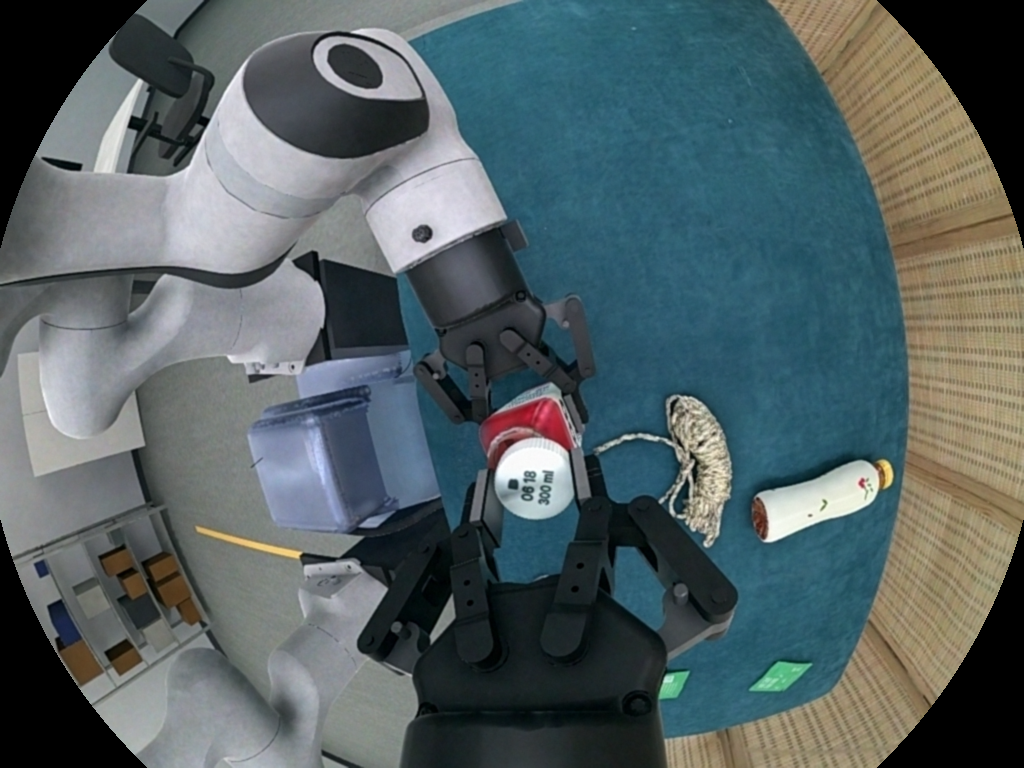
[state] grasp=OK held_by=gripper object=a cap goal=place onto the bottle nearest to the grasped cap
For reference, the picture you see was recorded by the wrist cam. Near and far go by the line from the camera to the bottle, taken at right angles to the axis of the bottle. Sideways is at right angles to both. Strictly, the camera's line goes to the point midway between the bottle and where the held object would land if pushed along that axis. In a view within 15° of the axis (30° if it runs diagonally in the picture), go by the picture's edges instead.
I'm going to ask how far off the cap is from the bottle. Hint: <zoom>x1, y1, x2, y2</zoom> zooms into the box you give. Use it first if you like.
<zoom>470, 350, 680, 560</zoom>
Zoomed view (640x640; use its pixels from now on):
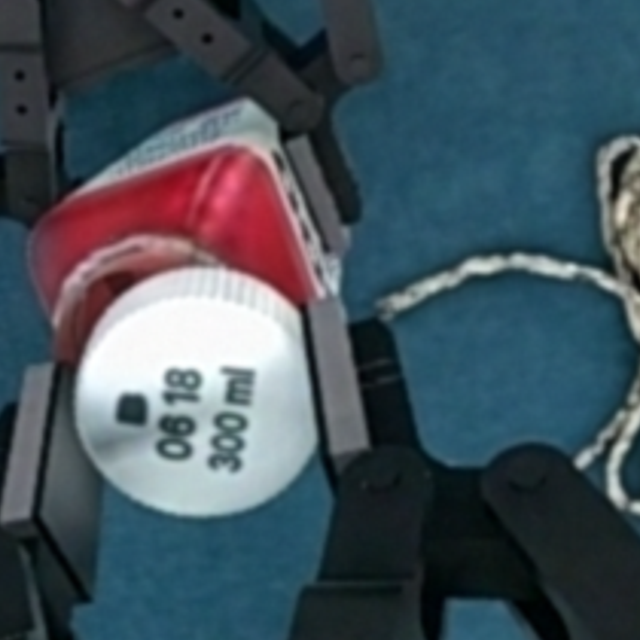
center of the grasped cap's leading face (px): (204, 370)
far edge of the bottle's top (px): (108, 418)
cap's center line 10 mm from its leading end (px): (200, 396)
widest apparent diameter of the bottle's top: 211 px
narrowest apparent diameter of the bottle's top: 194 px
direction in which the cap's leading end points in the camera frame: [0.14, -0.21, 0.97]
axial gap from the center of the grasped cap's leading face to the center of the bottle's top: 29.2 mm
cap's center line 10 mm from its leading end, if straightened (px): (194, 390)
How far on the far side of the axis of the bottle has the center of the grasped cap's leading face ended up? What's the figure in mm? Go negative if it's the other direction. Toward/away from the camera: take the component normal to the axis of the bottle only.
-10.6
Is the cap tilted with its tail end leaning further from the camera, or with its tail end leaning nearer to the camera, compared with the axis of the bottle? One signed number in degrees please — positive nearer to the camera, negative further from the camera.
-2.3
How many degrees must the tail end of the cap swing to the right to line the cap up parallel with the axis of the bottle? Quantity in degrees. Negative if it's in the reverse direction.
-7.0
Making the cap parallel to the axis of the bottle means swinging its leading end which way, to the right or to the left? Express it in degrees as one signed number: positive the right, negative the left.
7.0
